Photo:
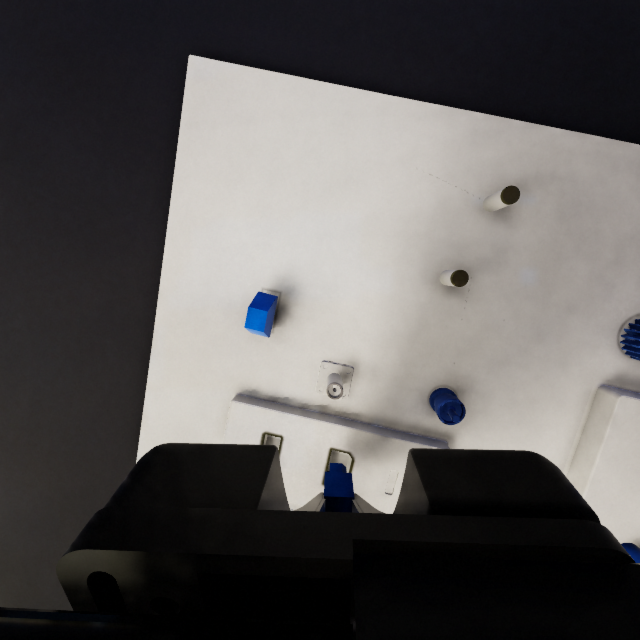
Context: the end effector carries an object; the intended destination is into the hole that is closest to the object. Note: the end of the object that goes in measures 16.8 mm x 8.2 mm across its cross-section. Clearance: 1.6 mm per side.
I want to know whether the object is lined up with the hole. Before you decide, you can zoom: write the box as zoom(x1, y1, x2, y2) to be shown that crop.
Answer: zoom(270, 410, 390, 530)
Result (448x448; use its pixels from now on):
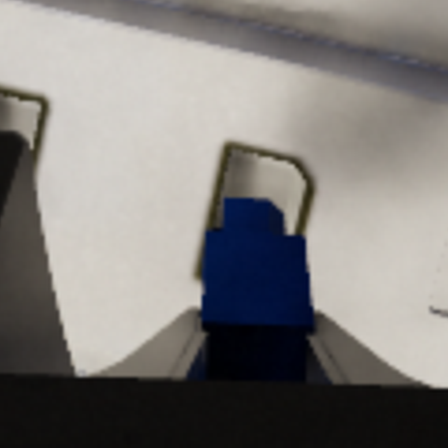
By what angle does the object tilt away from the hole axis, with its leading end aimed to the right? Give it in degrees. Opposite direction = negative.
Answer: -1.0
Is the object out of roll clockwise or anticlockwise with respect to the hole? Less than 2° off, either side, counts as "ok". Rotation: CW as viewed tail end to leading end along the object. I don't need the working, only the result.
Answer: Anticlockwise
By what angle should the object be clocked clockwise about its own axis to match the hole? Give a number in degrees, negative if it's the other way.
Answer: 11.5
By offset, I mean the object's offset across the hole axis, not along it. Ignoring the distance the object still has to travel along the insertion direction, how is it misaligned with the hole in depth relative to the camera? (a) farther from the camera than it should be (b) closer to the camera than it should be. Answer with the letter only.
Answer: b
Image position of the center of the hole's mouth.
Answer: (256, 222)
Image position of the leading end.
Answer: (253, 257)
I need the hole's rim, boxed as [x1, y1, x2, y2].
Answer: [205, 152, 305, 288]
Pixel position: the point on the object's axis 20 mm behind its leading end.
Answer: (255, 372)
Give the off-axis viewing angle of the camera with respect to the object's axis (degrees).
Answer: 35.2°
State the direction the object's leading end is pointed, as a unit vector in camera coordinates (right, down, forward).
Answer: [0.04, -0.16, 0.99]
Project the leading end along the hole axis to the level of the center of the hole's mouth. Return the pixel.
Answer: (254, 191)
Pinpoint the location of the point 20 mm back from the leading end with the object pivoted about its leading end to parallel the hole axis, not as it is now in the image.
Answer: (252, 370)
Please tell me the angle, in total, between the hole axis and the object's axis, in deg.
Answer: 1.1°
